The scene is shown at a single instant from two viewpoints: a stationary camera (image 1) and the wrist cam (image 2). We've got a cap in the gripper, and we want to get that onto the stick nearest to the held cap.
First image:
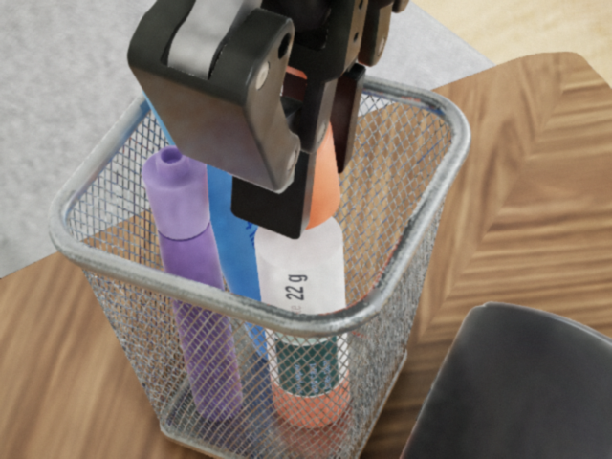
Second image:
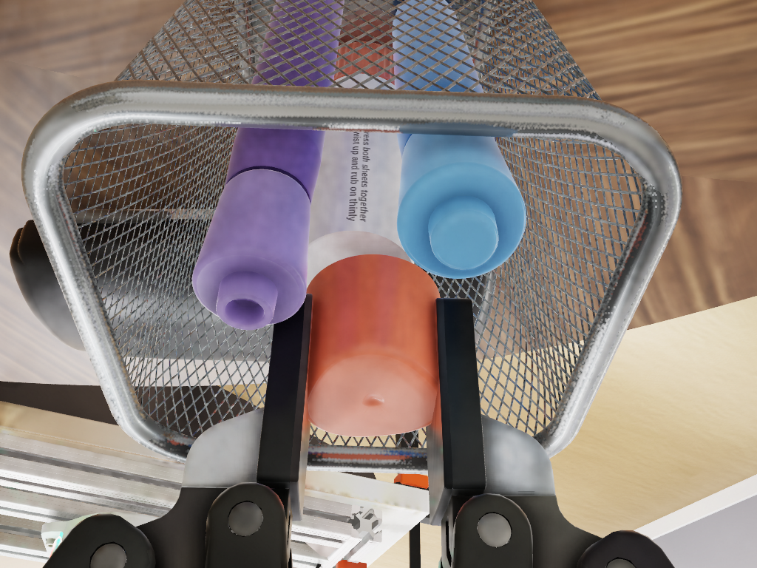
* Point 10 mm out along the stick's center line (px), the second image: [352, 309]
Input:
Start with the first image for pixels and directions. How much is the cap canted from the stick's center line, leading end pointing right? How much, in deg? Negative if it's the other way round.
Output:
1
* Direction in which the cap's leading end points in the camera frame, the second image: [-0.01, -0.70, 0.72]
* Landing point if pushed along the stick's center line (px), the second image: [373, 266]
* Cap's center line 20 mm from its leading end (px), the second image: [372, 381]
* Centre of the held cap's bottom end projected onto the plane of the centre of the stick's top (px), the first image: [295, 225]
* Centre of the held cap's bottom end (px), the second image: [372, 303]
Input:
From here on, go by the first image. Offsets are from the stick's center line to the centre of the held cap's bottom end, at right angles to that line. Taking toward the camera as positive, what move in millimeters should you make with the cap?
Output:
4.9 mm
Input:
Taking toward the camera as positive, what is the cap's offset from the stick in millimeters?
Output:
-4.9 mm
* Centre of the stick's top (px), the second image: [354, 275]
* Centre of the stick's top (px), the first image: [298, 237]
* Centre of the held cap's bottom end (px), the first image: [293, 199]
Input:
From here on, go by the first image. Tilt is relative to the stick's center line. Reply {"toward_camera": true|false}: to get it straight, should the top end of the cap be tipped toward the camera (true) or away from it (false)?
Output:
{"toward_camera": true}
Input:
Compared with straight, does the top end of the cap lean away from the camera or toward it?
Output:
away
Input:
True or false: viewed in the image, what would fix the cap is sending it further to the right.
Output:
True
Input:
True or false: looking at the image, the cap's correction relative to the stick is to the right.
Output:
True
